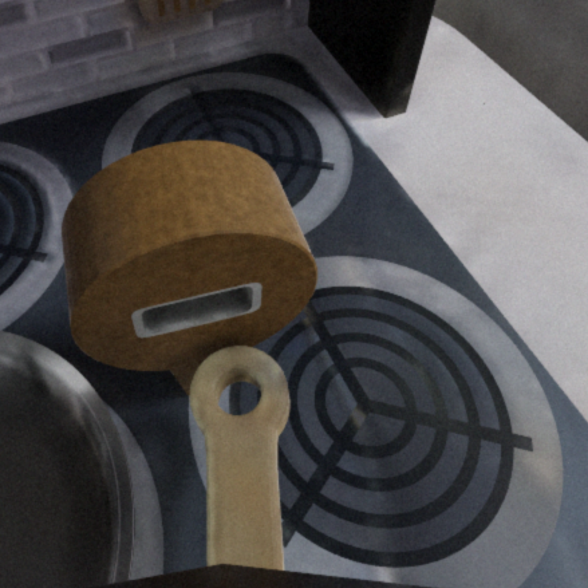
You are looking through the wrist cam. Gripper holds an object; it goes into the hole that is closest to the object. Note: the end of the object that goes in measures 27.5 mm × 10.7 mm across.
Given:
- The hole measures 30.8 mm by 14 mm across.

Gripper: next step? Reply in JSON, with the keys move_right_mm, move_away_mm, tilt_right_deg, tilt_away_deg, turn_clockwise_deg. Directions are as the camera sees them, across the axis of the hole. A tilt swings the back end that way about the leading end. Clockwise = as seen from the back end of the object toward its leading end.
{"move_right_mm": -7.9, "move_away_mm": -22.0, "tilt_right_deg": 14, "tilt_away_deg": 3, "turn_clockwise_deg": 7}
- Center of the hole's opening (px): (198, 311)
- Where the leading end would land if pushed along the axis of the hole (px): (234, 338)
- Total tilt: 14 deg
